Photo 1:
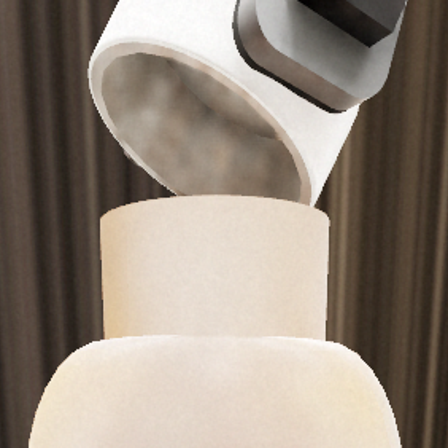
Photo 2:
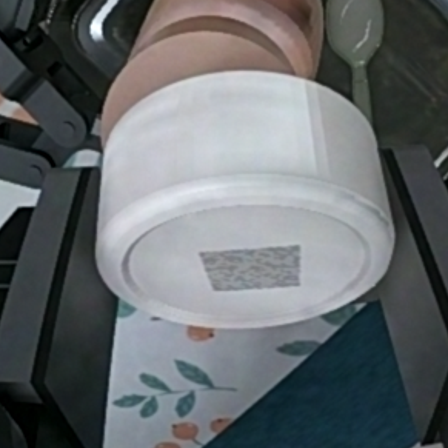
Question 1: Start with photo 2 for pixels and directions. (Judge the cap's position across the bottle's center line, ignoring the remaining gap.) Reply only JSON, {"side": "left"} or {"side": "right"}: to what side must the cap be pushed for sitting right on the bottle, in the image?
{"side": "left"}
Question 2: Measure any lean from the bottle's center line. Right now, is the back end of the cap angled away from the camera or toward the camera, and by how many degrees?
Away from the camera, 30 degrees
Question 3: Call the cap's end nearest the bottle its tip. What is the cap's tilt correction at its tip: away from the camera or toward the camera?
The tip needs 30° away from the camera.
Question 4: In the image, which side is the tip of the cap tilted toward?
Left
